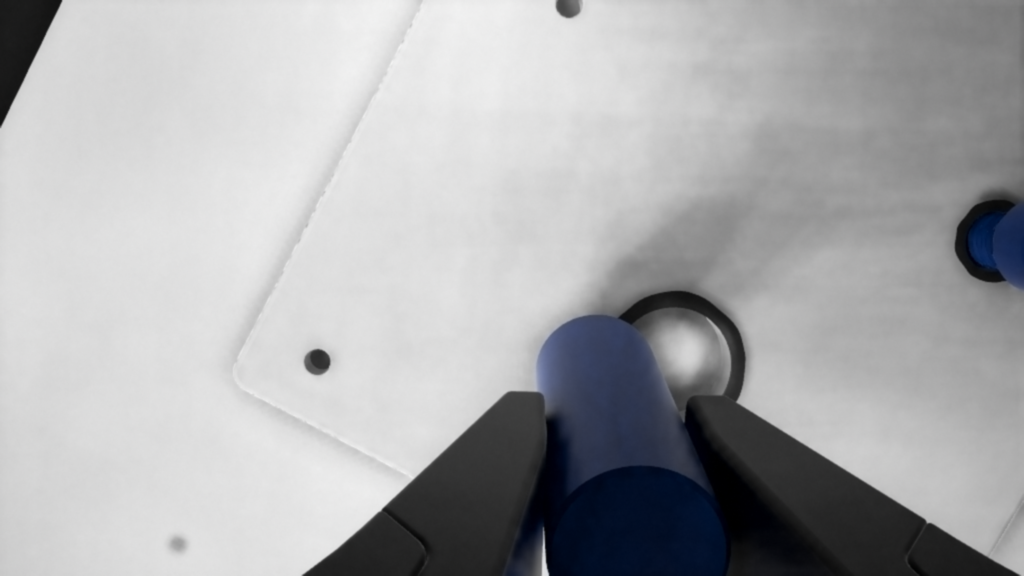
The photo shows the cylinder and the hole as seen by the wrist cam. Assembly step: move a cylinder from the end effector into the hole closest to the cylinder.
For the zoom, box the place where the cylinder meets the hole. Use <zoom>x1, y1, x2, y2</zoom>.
<zoom>310, 86, 800, 576</zoom>
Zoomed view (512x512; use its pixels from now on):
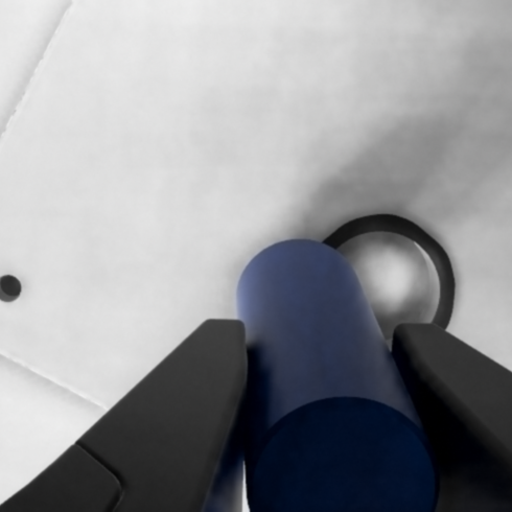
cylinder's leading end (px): (298, 298)
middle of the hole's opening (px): (379, 293)
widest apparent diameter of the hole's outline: 125 px
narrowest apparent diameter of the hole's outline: 121 px
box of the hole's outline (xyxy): [317, 231, 441, 354]
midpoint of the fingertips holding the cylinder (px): (301, 367)
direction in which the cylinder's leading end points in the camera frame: [0.01, -0.24, 0.97]
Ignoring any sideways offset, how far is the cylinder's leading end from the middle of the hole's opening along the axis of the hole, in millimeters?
Hard to tell from nearly end-on: roughly 7 to 22 mm. A look from the side would help.
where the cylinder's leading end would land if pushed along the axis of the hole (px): (292, 286)
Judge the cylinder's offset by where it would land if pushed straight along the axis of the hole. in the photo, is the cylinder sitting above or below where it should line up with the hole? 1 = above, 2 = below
1
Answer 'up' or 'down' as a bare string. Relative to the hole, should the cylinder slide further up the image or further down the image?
down
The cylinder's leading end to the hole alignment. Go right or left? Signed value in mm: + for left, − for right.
-12
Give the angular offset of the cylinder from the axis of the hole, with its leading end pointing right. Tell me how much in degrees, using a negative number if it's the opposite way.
1
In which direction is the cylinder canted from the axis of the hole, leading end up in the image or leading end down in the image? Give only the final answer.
up
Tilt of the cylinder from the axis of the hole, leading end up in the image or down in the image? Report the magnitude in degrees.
up, 8 deg
